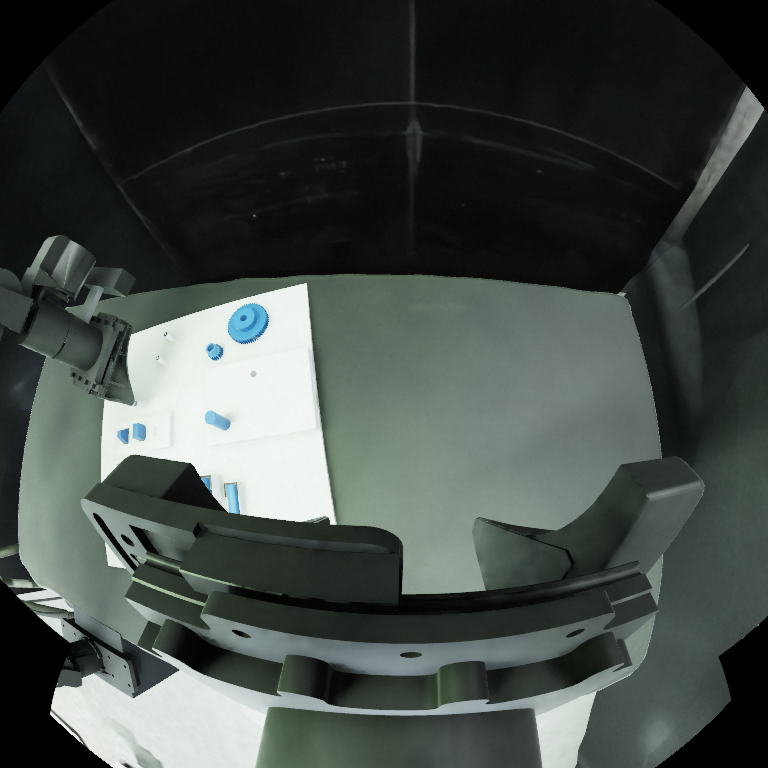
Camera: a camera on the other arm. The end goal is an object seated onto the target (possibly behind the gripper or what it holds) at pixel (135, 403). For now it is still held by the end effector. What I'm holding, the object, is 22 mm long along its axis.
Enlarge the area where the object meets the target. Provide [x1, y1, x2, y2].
[80, 360, 180, 460]
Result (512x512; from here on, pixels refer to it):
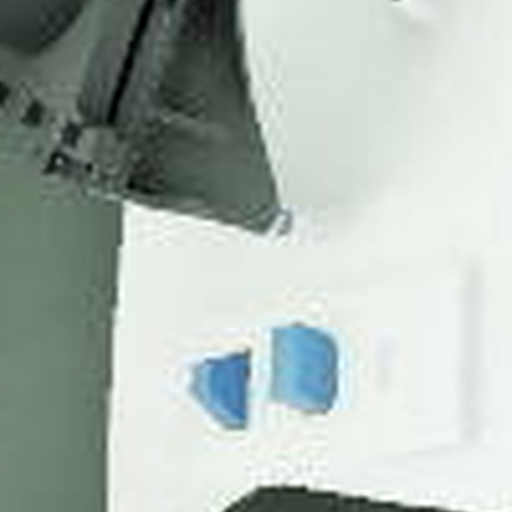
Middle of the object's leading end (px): (263, 214)
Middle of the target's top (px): (283, 222)
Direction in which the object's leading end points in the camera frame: [-0.01, 0.50, 0.87]
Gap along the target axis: 6.4 mm
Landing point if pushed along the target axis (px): (277, 220)
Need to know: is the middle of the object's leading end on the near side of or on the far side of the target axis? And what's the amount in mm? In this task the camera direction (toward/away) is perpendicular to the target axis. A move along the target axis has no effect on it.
Hard to tell from this view: probably between 5.0 mm to the near side and 5.0 mm to the far side. I'd look again from closer, or from another side.
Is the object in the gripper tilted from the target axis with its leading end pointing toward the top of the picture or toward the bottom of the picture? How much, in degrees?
Hard to tell from this view: probably between 5.0 deg down and 39.0 deg down. I'd look again from closer, or from another side.
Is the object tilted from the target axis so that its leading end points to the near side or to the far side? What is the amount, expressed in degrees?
Hard to tell from this view: somewhere between 14.0 deg to the near side and 20.0 deg to the far side. I'd look again from closer, or from another side.
